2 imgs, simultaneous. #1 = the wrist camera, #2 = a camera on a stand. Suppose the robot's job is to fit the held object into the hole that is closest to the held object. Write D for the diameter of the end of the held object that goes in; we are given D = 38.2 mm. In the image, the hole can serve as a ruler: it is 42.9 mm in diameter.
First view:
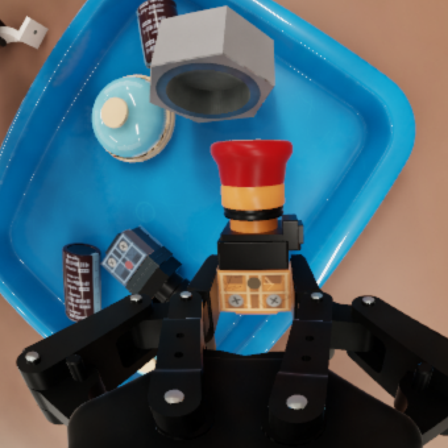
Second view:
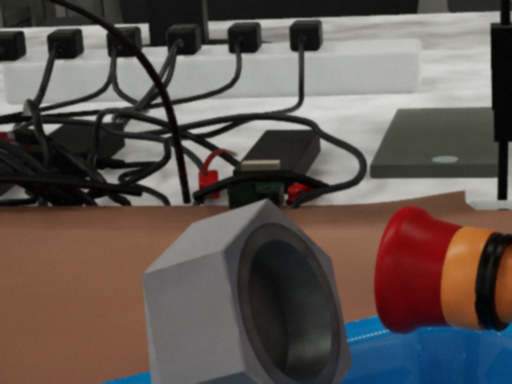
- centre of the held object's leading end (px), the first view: (251, 139)
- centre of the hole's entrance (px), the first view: (207, 94)
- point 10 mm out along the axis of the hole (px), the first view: (206, 112)
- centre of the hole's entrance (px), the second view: (291, 310)
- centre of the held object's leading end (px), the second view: (393, 268)
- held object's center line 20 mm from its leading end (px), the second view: (457, 276)
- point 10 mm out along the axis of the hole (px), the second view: (319, 302)
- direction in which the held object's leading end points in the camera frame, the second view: [-0.89, -0.10, 0.45]
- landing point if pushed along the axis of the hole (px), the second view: (323, 287)
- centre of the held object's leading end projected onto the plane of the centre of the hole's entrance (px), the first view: (251, 93)

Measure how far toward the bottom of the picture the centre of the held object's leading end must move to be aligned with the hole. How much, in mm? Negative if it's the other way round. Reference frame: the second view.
3.9

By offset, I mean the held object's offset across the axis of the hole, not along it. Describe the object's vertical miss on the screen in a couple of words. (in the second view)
Too far up

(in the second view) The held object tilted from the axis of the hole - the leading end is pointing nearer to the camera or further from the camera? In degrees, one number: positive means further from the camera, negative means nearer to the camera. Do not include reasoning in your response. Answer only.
-4.6

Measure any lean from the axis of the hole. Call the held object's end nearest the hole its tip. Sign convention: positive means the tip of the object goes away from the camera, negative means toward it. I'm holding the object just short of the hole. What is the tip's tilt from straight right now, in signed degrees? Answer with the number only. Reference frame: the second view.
-4.6

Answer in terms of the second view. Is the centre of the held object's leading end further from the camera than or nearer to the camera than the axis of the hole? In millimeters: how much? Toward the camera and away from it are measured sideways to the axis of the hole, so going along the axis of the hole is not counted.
21.8 mm further

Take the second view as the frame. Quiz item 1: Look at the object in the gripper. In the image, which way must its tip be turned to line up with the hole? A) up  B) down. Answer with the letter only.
B

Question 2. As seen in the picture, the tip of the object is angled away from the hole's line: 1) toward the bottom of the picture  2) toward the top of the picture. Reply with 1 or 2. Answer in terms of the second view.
2
